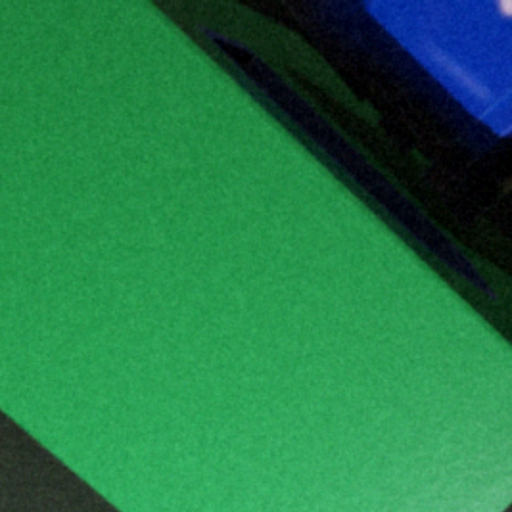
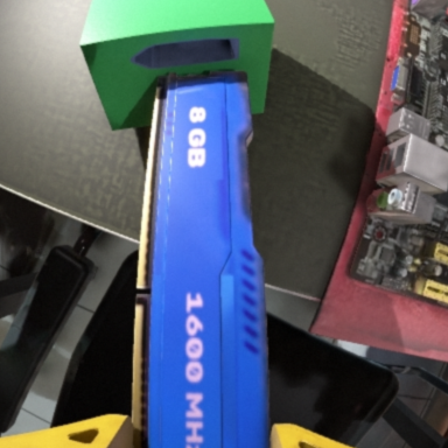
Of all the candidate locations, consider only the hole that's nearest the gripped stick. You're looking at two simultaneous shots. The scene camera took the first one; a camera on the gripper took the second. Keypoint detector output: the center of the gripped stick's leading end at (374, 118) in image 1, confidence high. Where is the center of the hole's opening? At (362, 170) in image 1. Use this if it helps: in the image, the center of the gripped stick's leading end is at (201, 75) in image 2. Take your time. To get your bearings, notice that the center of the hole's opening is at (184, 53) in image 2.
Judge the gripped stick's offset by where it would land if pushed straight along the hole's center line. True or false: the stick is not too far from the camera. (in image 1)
False

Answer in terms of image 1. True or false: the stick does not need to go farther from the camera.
True

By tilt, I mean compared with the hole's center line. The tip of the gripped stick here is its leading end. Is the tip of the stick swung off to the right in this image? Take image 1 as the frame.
No.

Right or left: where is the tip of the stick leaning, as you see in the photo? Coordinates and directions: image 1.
left

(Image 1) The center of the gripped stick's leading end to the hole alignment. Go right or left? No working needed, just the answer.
Right

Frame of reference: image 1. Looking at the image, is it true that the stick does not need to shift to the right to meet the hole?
No
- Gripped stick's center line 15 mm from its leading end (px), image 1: (469, 32)
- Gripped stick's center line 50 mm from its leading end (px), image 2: (200, 194)
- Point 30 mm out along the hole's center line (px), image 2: (191, 112)
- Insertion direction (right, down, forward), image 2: [-0.12, -0.85, 0.51]
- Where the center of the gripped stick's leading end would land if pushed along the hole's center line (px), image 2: (200, 69)
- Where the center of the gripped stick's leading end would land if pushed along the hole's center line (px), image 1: (354, 142)

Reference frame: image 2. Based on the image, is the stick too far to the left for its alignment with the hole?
No

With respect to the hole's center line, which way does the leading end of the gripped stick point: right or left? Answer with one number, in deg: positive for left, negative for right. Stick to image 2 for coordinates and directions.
-7

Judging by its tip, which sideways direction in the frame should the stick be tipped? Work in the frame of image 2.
Left
